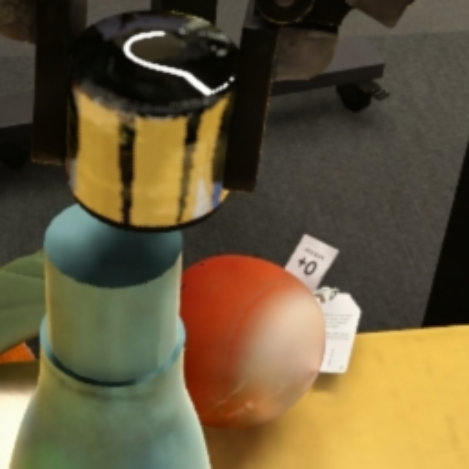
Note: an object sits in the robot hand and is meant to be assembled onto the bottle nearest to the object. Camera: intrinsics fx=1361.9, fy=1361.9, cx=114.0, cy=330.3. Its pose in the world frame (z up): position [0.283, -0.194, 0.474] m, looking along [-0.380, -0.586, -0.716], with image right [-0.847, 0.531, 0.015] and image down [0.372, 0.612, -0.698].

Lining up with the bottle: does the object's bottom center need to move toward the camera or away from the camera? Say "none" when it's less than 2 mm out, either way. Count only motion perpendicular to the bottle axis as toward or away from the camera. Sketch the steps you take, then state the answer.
Bottom at [148, 180], bottle at [113, 240]
Gap along the axis ≈ 14.2 mm
Pushed straight on, it lands at [146, 227]
Its miss has a component of 13.2 px away from the camera
Scale that way ≈ 2.87 px/mm
Offset = 13.2 / 2.87 = 4.6 mm
Answer: toward

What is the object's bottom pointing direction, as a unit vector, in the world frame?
[0.00, 0.00, -1.00]

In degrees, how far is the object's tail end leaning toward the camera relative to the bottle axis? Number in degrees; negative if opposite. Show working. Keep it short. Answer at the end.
Bottom at [148, 180]
30 mm back along its center line: [153, 69]
If it were straight, that would be at [153, 69]
The difference has a component of 0.2 px away from the camera
At about 2.77 px/mm, that's 0.2 / 2.77 = 0.1 mm
Its tail end leans asin(0.1 / 30) = 0° that way
Answer: 0

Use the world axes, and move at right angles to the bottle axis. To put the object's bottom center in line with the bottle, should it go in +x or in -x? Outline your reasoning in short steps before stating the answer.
Move right ≈ -7.6 mm, along [-0.83, 0.55, 0.00]
Move away from the camera ≈ -4.6 mm, along [-0.55, -0.83, 0.00]
x: -7.6 × -0.83 + -4.6 × -0.55 = 8.8 mm
Answer: +x
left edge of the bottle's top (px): [43, 238]
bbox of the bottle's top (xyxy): [44, 195, 182, 288]
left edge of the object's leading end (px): [68, 178]
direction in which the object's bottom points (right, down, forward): [-0.02, 0.70, 0.71]
